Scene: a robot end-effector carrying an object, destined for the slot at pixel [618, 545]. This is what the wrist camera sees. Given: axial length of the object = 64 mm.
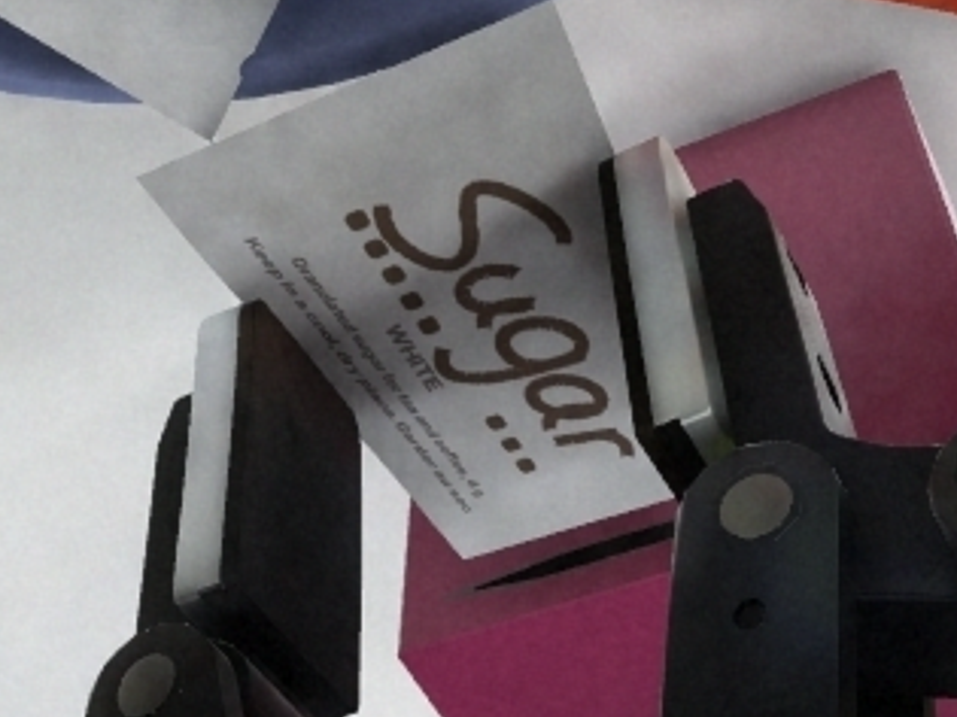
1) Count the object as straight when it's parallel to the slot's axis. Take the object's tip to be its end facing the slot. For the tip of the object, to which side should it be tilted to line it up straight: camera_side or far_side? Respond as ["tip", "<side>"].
["tip", "camera_side"]
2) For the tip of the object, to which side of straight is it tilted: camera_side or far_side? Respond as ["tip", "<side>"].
["tip", "far_side"]
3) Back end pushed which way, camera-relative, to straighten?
Away from the camera.
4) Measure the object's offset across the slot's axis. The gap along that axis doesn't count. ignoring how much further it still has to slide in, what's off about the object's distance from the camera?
it's too close
